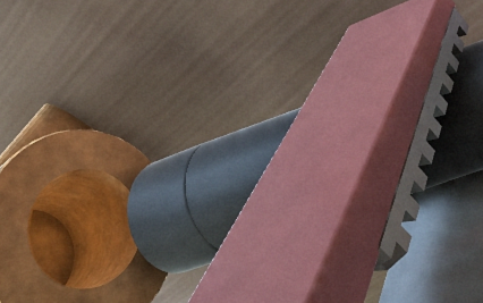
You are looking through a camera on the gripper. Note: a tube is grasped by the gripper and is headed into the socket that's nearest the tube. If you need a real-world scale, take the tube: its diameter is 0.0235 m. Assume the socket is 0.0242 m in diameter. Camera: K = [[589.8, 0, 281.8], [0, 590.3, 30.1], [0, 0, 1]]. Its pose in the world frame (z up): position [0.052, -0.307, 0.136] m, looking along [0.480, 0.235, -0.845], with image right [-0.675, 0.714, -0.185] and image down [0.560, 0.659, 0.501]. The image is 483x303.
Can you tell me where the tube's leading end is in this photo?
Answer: [170, 215]
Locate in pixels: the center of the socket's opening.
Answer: [87, 226]
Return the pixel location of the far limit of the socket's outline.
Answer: [136, 203]
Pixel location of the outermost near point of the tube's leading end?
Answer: [128, 237]
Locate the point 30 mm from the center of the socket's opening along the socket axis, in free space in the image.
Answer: [154, 190]
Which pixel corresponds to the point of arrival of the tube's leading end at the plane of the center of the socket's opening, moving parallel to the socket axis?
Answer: [150, 224]
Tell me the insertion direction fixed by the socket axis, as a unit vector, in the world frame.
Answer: [0.97, 0.00, -0.23]
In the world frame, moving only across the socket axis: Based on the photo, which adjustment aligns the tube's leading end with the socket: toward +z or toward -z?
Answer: +z
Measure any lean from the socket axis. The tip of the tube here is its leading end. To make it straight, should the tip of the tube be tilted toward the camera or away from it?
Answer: The tip should be tilted 10° away from the camera.
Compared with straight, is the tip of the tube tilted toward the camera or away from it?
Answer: The tip is tilted 10° toward the camera.
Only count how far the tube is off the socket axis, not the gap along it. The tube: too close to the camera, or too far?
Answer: Too far
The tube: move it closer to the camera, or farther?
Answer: Closer
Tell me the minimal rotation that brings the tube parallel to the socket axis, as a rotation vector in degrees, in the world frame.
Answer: [2, 7, 8]
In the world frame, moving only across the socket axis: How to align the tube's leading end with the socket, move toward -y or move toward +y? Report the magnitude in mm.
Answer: -y, 11.8 mm
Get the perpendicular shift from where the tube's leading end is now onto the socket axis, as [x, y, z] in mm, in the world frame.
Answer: [2.0, -11.8, 8.2]
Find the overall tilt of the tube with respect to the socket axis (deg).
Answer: 11°
